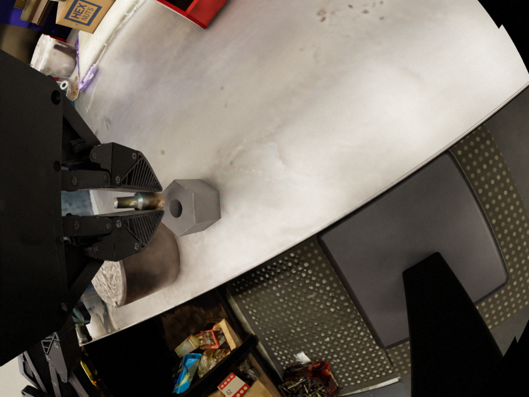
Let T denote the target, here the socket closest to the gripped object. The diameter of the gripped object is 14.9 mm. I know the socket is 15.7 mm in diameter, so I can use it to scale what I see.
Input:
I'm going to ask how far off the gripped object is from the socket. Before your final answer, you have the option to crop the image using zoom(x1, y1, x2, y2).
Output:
zoom(80, 120, 200, 240)
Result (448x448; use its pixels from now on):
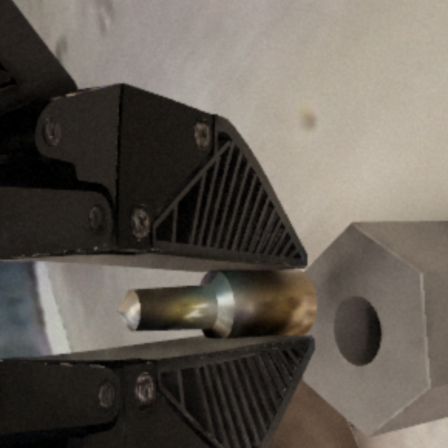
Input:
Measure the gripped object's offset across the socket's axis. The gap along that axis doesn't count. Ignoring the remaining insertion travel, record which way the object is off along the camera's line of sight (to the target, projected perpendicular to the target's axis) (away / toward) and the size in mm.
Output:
Away, 7.5 mm
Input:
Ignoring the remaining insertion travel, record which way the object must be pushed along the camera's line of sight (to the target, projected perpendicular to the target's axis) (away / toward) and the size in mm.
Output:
Toward, 7.5 mm
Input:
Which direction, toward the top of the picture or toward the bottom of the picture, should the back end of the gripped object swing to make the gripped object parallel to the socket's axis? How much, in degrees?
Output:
Down, 2°
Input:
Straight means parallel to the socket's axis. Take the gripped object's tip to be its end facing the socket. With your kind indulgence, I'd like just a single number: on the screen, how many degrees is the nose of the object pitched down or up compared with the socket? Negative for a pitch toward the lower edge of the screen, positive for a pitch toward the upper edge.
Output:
-2°
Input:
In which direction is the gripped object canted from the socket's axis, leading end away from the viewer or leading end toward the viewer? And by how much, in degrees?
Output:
Toward, 2°
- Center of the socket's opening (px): [356, 330]
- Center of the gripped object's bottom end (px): [296, 303]
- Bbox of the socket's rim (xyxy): [333, 295, 381, 365]
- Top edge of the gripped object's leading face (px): [293, 268]
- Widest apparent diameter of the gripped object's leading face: 68 px
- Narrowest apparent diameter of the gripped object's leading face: 40 px
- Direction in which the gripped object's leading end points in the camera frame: [0.48, -0.03, 0.88]
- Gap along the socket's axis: 10.7 mm
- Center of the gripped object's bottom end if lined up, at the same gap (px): [321, 335]
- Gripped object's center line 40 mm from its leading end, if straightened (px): [141, 318]
